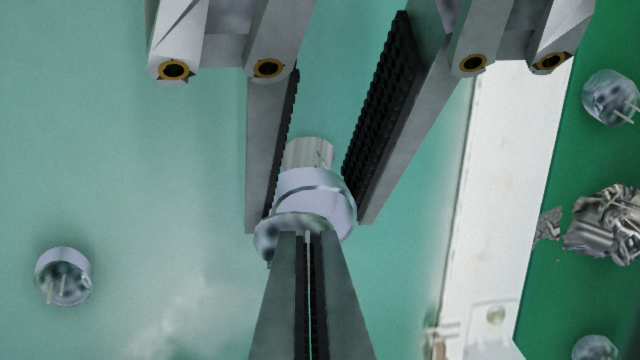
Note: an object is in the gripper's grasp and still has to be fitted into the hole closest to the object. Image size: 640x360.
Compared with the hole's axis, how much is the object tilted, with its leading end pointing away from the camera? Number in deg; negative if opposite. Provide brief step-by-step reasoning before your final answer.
Leading end at (294, 238)
10 mm back along its center line: (294, 261)
If it were straight, that would be at (301, 257)
The difference has a component of 2.2 px further from the camera
At about 2.95 px/mm, that's 2.2 / 2.95 = 0.7 mm
Its tail end leans asin(0.7 / 10) = 4° that way, so its leading end points nearer to the camera
Answer: -4
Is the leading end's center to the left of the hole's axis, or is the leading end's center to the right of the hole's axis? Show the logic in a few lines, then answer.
Leading end at (294, 238), hole at (314, 218)
Gap along the axis ≈ 6.6 mm
Pushed straight in, it lands at (290, 226)
Its miss has a component of 24.5 px to the left
Scale that way ≈ 3.35 px/mm
Offset = 24.5 / 3.35 = 7.3 mm
Answer: Left
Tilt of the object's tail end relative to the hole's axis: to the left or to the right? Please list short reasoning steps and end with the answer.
Leading end at (294, 238)
10 mm back along its center line: (294, 261)
If it were straight, that would be at (301, 257)
The difference has a component of 8.0 px to the left
At about 3.6 px/mm, that's 8.0 / 3.6 = 2.2 mm
Its tail end leans asin(2.2 / 10) = 13° that way, so its leading end points to the right
Answer: Left
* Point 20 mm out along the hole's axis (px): (329, 255)
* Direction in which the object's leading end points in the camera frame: [-0.03, -0.58, 0.81]
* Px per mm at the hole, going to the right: 3.3
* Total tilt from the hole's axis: 14°
